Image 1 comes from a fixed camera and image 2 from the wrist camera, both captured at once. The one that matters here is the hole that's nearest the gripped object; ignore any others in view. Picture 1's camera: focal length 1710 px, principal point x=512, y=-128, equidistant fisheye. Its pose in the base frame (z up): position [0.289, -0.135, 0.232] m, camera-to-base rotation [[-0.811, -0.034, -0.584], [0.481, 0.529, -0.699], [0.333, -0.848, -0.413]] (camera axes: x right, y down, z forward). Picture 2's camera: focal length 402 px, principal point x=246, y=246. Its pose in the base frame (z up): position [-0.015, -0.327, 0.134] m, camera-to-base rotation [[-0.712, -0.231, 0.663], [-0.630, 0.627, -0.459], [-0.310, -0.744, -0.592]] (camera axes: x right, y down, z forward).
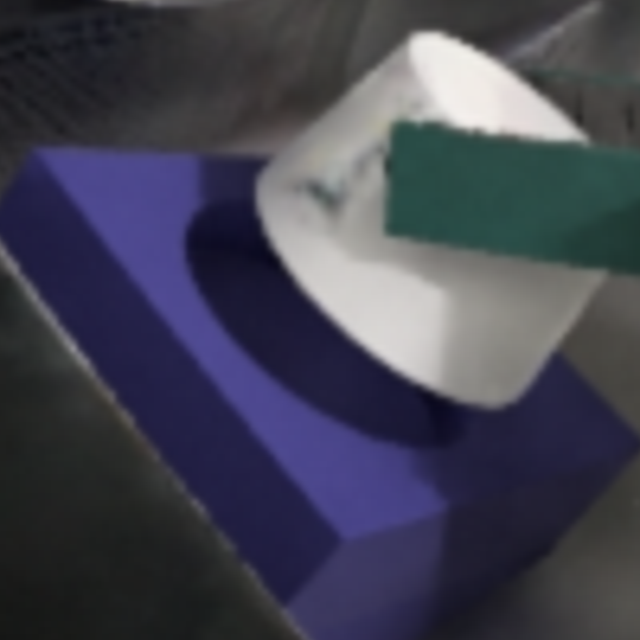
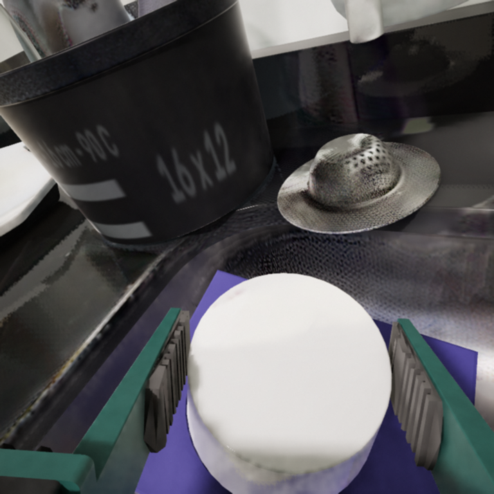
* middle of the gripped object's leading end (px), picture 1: x=393, y=281
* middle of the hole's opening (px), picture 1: x=335, y=319
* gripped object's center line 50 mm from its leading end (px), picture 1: x=526, y=130
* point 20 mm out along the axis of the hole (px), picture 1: x=382, y=260
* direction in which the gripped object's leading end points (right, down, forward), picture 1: [-0.63, 0.76, 0.16]
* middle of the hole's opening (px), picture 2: x=273, y=399
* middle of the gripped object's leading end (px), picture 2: x=280, y=399
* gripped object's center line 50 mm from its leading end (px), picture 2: x=288, y=358
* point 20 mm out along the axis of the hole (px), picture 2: x=273, y=384
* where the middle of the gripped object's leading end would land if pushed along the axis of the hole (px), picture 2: x=280, y=410
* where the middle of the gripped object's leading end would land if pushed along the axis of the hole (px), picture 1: x=355, y=328
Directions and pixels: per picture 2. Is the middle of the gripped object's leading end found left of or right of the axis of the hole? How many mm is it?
right, 3.1 mm
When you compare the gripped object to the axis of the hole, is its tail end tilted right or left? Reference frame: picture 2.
right
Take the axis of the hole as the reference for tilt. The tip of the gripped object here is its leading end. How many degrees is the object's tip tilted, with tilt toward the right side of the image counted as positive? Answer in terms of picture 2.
-2°
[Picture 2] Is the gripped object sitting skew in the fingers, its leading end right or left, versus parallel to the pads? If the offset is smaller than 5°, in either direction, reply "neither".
neither
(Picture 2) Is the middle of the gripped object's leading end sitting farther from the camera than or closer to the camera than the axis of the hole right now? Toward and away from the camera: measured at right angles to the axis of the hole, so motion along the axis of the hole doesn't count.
closer
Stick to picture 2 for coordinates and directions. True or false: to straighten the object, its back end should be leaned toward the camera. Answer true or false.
false
